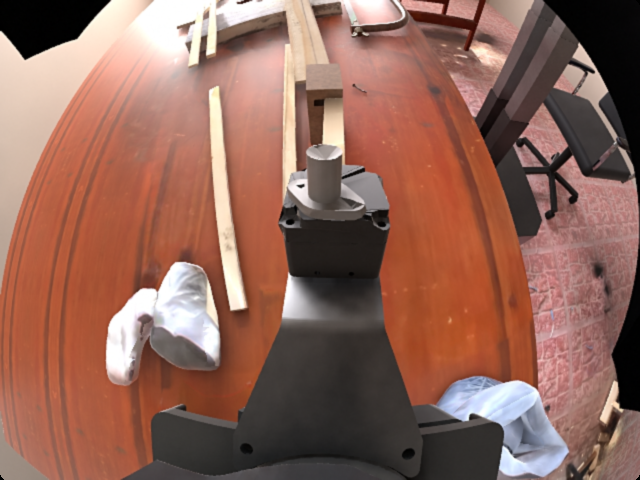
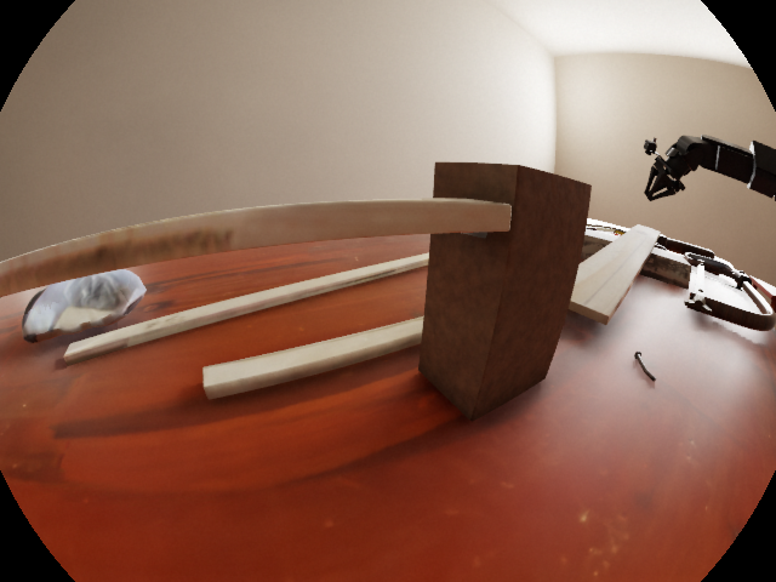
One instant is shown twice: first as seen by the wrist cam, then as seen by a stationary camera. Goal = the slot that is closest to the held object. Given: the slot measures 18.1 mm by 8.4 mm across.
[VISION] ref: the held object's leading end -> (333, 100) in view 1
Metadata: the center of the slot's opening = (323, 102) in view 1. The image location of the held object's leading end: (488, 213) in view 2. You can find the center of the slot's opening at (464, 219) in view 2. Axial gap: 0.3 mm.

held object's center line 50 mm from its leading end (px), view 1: (333, 140)
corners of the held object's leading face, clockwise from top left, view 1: (324, 97), (342, 97), (342, 102), (324, 102)
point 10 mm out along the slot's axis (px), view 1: (324, 109)
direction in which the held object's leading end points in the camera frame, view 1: [0.03, -0.94, 0.34]
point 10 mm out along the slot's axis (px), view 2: (435, 220)
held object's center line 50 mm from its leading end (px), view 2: (272, 220)
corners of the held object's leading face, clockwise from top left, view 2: (468, 198), (513, 204), (510, 232), (466, 221)
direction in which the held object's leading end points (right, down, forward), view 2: [0.91, -0.13, 0.40]
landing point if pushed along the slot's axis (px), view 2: (488, 213)
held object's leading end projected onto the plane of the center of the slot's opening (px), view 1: (333, 99)

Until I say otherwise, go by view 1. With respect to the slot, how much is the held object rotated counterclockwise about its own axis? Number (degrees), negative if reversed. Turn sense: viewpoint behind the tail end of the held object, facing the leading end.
2

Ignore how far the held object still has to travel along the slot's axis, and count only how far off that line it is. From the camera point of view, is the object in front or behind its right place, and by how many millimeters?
In front, 2.5 mm

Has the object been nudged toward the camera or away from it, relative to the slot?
Toward it
